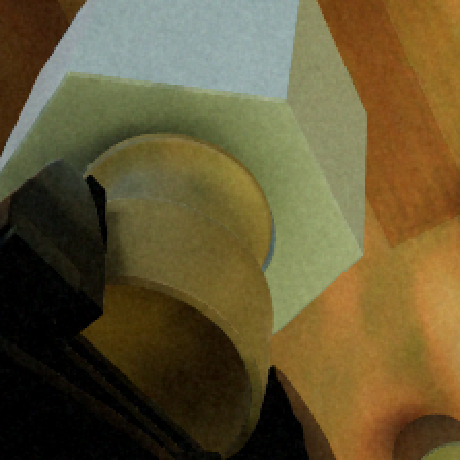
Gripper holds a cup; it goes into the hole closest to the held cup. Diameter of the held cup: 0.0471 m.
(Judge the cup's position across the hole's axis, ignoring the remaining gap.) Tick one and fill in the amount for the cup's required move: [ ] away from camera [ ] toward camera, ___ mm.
Away from camera, 11.5 mm
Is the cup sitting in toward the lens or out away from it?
in
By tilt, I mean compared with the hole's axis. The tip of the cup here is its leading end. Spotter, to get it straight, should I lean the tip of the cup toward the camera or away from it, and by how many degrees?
Toward the camera, 10°
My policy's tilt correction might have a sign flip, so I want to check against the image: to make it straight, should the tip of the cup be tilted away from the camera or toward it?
The tip should be tilted toward the camera.
